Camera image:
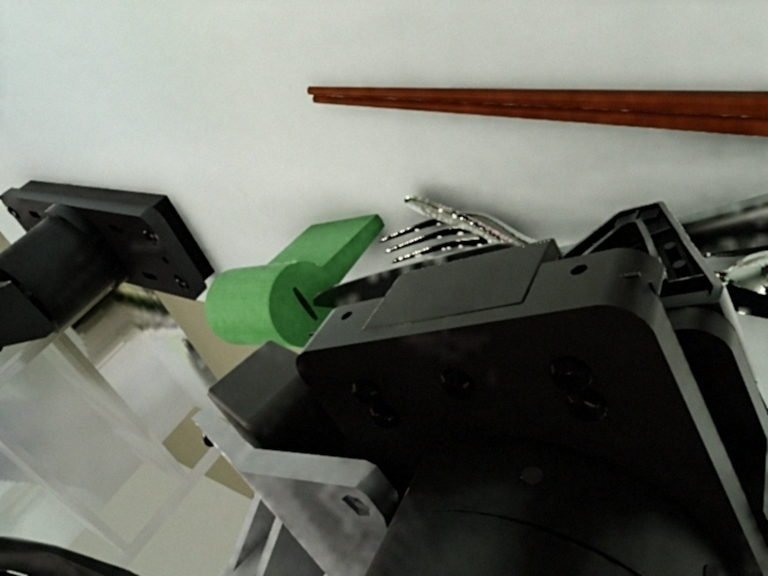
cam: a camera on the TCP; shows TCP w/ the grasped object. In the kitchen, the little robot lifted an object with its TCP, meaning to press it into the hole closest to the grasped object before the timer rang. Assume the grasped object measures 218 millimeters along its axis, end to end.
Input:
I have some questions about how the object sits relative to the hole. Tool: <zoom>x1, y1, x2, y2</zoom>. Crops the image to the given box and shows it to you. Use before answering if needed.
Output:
<zoom>290, 250, 410, 370</zoom>
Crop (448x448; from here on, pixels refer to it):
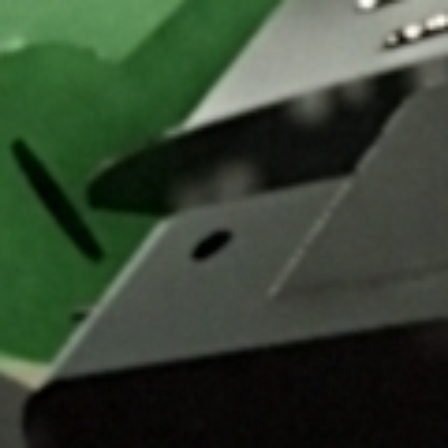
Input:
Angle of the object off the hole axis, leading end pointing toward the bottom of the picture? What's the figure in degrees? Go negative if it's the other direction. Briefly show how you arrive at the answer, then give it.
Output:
Leading end at (87, 199)
30 mm back along its center line: (283, 160)
If it were straight, that would be at (265, 194)
The difference has a component of 33.6 px toward the top of the picture
At about 9.75 px/mm, that's 33.6 / 9.75 = 3.4 mm
Its back end leans asin(3.4 / 30) = 7° that way, so its leading end points toward the bottom of the picture
Answer: +7
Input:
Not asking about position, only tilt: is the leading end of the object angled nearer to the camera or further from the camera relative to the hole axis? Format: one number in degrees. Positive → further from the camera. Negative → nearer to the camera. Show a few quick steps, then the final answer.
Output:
Leading end at (87, 199)
30 mm back along its center line: (283, 160)
If it were straight, that would be at (265, 194)
The difference has a component of 21.1 px further from the camera
At about 7.33 px/mm, that's 21.1 / 7.33 = 2.9 mm
Its back end leans asin(2.9 / 30) = 6° that way, so its leading end points nearer to the camera
Answer: -6
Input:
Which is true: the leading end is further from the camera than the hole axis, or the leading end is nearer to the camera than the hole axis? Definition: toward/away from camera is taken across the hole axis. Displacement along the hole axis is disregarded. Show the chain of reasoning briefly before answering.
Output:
Leading end at (87, 199), hole at (57, 203)
Gap along the axis ≈ 3.0 mm
Pushed straight in, it lands at (71, 200)
Its miss has a component of 14.0 px further from the camera
Scale that way ≈ 7.26 px/mm
Offset = 14.0 / 7.26 = 1.9 mm
Answer: further
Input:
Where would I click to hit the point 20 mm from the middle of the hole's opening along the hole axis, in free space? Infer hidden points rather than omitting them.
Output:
(170, 200)
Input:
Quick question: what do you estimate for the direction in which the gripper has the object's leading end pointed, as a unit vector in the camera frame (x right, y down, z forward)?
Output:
[-0.74, 0.15, 0.65]
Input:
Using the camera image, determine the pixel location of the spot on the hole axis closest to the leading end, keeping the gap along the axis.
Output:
(73, 202)
